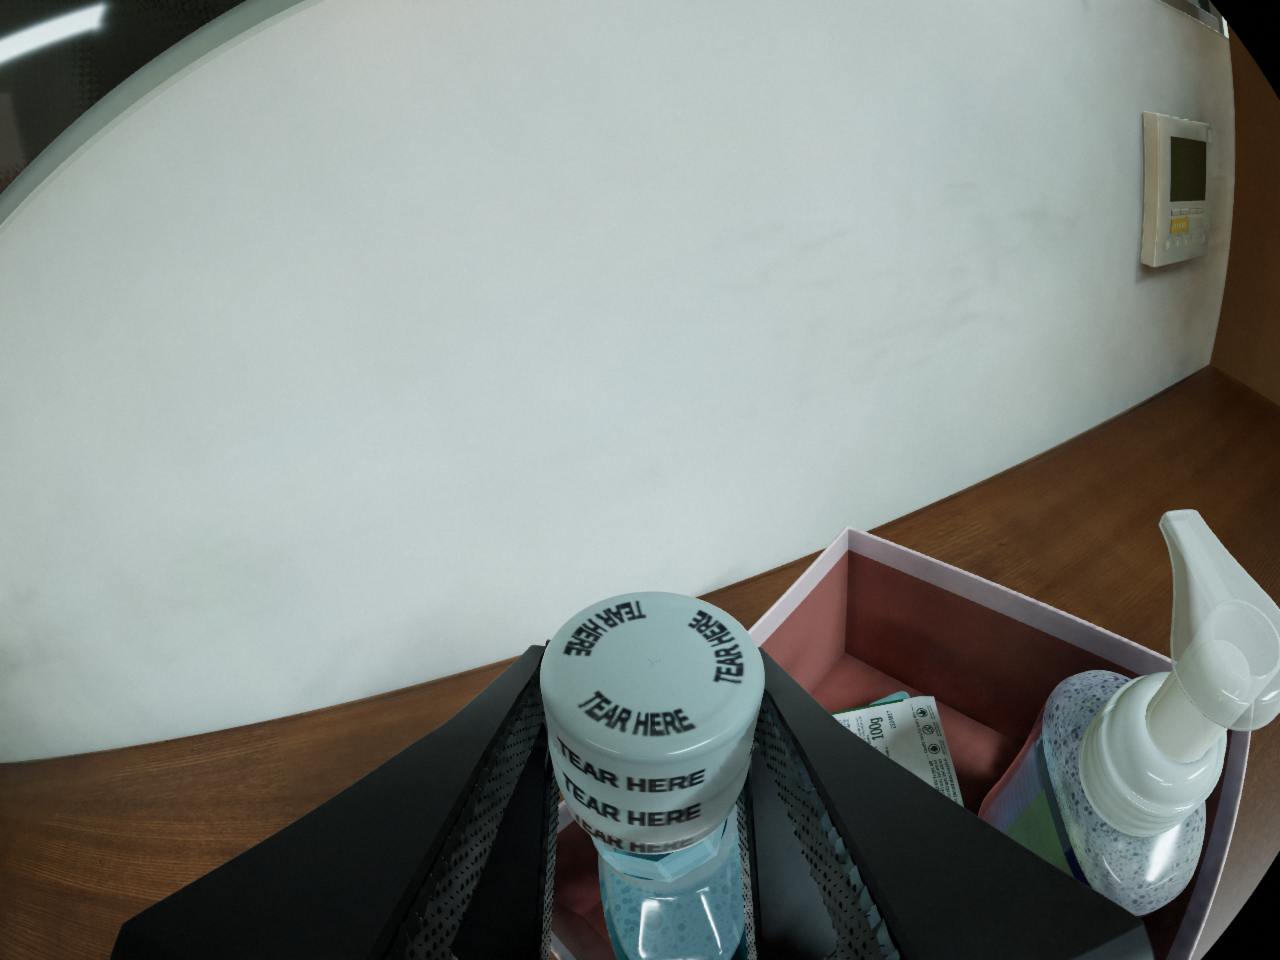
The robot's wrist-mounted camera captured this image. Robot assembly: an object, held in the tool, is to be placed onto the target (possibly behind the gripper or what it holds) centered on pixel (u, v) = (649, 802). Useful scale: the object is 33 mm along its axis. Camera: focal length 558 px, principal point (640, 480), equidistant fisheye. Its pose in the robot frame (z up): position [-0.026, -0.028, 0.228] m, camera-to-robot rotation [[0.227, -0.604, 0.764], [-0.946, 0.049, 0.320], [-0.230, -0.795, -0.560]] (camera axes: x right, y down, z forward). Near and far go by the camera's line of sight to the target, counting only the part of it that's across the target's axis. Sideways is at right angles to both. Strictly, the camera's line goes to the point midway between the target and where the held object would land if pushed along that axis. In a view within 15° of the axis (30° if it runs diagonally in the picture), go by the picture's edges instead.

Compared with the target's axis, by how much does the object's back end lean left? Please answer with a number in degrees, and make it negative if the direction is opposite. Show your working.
Bottom at (650, 776)
30 mm back along its center line: (652, 672)
If it were straight, that would be at (603, 689)
The difference has a component of 51.5 px right
At about 7.23 px/mm, that's 51.5 / 7.23 = 7.1 mm
Its back end leans asin(7.1 / 30) = 14° that way, so its bottom points left
Answer: -14
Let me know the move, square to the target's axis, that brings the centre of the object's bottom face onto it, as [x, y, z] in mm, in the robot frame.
[-3.7, 0.2, 0.0]
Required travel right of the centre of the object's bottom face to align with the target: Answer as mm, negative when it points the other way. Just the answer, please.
-2.5
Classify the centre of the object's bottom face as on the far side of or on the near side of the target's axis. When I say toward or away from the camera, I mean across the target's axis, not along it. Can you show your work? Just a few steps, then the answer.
Bottom at (650, 776), target at (649, 802)
Gap along the axis ≈ 4.0 mm
Pushed straight on, it lands at (655, 785)
Its miss has a component of 12.7 px to the far side
Scale that way ≈ 4.79 px/mm
Offset = 12.7 / 4.79 = 2.7 mm
Answer: Far side
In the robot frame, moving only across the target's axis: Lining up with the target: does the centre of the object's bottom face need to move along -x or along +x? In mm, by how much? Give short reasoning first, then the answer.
Move right ≈ -2.5 mm, along [0.64, -0.77, 0.00]
Move to the far side ≈ -2.7 mm, along [0.77, 0.64, 0.00]
x: -2.5 × 0.64 + -2.7 × 0.77 = -3.7 mm
Answer: -x, 3.7 mm
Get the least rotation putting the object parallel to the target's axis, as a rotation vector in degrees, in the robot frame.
[-12, -8, 0]
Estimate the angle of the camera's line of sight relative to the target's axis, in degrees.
25 degrees
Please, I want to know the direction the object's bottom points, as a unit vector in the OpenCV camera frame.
[0.01, 0.86, 0.51]
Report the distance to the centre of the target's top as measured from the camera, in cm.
10.6 cm
